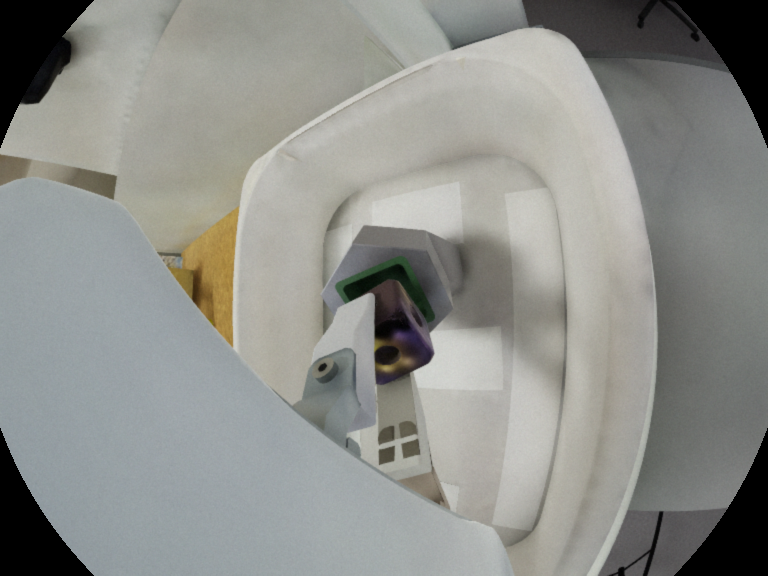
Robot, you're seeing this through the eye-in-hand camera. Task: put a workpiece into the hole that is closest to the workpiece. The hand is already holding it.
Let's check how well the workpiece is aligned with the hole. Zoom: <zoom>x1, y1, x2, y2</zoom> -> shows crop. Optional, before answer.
<zoom>330, 230, 490, 390</zoom>
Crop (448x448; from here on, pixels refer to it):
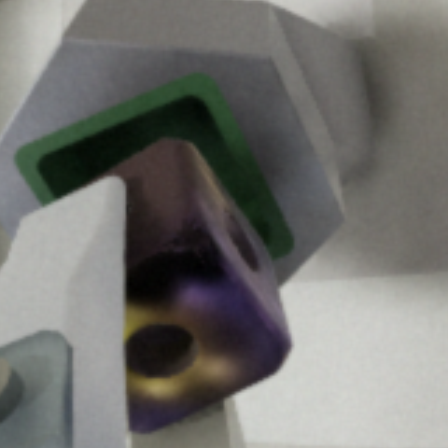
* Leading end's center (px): [152, 231]
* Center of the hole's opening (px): [155, 202]
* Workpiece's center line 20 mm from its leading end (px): [157, 296]
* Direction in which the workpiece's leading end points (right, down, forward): [-0.04, -0.49, 0.87]
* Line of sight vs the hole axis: 33°
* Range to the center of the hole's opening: 16.1 cm
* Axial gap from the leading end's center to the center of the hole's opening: 10 mm
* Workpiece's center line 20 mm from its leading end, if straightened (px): [138, 296]
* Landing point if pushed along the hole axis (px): [158, 204]

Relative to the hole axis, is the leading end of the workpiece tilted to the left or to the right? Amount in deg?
Left, 9°

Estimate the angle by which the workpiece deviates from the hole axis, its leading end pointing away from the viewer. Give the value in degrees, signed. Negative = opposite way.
2

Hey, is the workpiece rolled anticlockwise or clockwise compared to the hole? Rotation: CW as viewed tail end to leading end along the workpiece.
Anticlockwise

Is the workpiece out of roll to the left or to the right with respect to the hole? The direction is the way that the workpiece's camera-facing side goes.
Left

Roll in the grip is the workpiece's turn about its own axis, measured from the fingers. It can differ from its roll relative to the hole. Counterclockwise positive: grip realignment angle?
-6°

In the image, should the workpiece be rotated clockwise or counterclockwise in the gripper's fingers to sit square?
clockwise

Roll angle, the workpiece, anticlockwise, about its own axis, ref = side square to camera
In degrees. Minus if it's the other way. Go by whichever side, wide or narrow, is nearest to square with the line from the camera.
30
